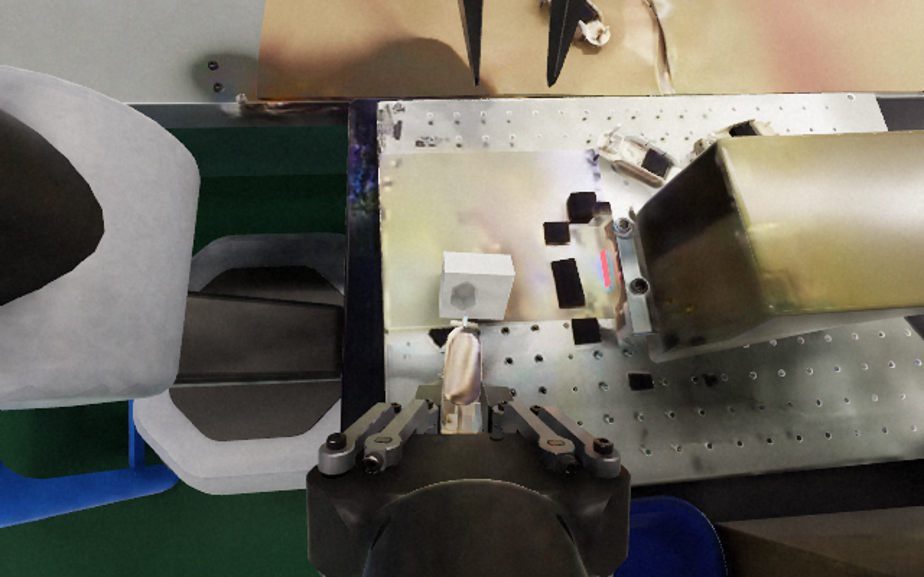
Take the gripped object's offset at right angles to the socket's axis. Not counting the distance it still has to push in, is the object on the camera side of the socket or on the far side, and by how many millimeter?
On the far side, 3.6 mm.
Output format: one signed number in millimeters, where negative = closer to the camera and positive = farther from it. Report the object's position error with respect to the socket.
3.6
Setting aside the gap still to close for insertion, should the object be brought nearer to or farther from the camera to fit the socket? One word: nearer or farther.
nearer
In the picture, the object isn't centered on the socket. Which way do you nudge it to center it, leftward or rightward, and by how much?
Rightward, 2.1 mm
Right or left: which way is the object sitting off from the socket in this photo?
left
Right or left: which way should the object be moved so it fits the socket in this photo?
right
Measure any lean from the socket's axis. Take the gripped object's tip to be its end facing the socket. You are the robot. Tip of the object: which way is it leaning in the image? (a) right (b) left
a
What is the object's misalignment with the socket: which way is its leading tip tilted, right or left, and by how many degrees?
Right, 5.8 degrees
